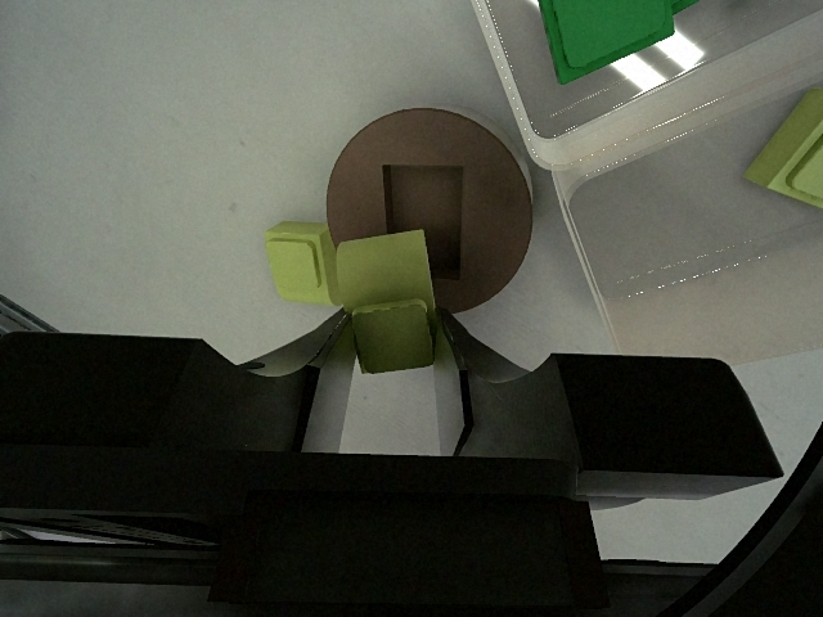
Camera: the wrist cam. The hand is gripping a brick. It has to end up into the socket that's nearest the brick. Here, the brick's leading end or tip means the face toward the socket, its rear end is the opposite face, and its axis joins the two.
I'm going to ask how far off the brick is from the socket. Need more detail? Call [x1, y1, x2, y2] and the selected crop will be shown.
[250, 120, 580, 450]
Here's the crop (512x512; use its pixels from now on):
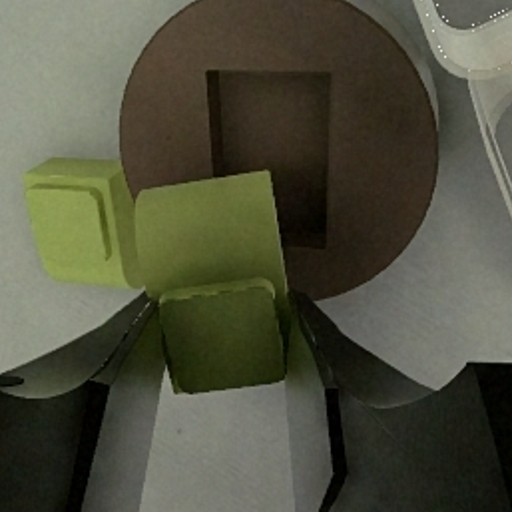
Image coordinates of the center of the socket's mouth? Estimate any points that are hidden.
(268, 164)
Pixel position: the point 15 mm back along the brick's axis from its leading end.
(219, 295)
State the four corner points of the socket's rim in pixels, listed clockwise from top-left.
(205, 70), (330, 71), (325, 249), (217, 240)
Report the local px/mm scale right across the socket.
3.6
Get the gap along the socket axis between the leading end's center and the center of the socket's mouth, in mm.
24.8
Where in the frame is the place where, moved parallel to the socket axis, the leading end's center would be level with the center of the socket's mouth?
(247, 229)
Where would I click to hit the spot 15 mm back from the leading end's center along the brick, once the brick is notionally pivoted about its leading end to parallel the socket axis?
(203, 297)
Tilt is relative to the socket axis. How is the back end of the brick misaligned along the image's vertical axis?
Tilted up
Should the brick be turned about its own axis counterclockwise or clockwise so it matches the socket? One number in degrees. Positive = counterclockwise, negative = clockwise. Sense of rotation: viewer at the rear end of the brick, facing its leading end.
-8
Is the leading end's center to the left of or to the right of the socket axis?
left
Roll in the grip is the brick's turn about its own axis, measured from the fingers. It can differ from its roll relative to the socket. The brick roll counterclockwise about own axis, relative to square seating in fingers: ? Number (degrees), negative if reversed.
+12
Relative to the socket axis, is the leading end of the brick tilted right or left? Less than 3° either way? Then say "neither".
left
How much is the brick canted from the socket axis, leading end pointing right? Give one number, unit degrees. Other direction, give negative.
-14
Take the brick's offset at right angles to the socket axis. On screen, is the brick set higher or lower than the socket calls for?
lower
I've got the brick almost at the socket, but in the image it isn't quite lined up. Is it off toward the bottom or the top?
bottom
